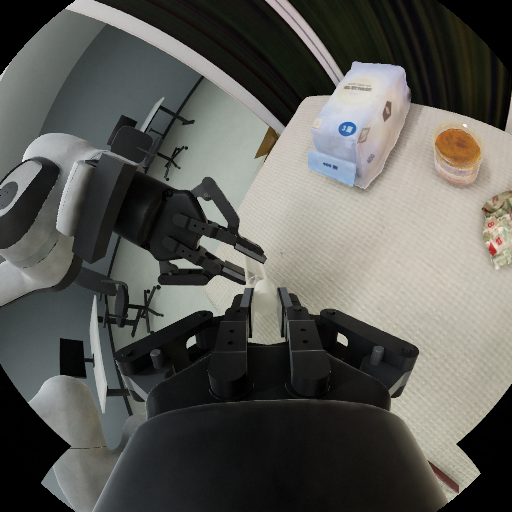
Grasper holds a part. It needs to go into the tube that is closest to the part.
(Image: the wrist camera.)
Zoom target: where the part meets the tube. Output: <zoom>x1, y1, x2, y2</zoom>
<zoom>220, 220, 320, 320</zoom>
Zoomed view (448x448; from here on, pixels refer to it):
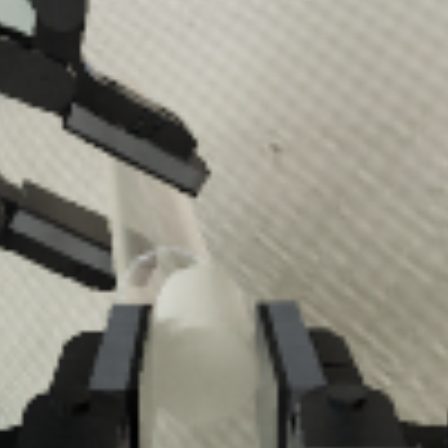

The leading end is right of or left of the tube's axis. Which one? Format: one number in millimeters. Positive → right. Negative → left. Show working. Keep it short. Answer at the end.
Leading end at (200, 303), tube at (169, 295)
Gap along the axis ≈ 6.2 mm
Pushed straight in, it lands at (196, 290)
Its miss has a component of 27.4 px right
Scale that way ≈ 5.08 px/mm
Offset = 27.4 / 5.08 = 5.4 mm
=> 5.4

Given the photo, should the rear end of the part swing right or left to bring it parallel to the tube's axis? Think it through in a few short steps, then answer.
Leading end at (200, 303)
30 mm back along its center line: (202, 377)
If it were straight, that would be at (222, 376)
The difference has a component of 19.7 px left
At about 6.15 px/mm, that's 19.7 / 6.15 = 3.2 mm
Its rear end leans asin(3.2 / 30) = 6° that way, so its leading end points right
=> right

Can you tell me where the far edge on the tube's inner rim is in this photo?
(180, 334)

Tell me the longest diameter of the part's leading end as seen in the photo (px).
86

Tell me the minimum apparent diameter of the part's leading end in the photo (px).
77

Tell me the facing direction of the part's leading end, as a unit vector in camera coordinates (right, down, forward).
[0.02, -0.27, 0.96]
